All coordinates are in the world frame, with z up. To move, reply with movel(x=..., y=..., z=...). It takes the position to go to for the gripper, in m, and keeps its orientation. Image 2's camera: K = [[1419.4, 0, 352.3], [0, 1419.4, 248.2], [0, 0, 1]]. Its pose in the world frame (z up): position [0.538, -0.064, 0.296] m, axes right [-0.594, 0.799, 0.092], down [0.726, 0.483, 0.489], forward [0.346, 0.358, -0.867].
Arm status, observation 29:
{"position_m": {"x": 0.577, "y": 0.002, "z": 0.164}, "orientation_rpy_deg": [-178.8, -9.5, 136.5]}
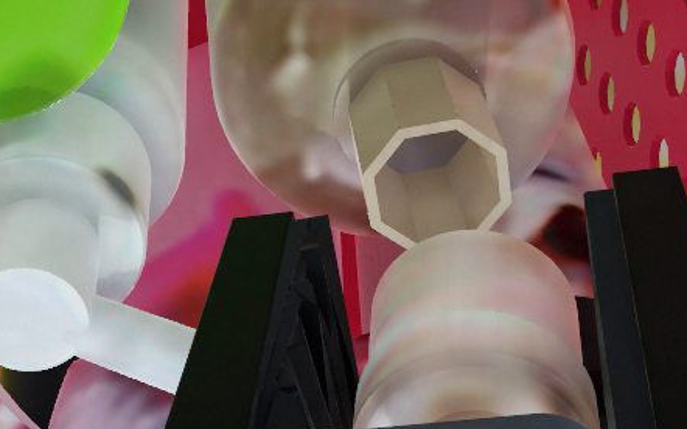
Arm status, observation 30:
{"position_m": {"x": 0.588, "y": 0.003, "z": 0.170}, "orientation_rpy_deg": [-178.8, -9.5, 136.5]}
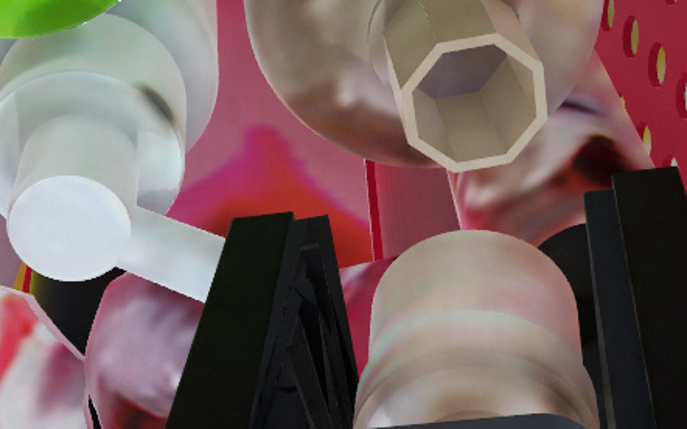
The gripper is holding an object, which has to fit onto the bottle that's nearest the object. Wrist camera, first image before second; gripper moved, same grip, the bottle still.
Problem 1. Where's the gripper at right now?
{"x": 0.588, "y": 0.003, "z": 0.170}

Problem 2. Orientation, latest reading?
[-178.8, -9.5, 136.5]

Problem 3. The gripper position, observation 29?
{"x": 0.577, "y": 0.002, "z": 0.164}
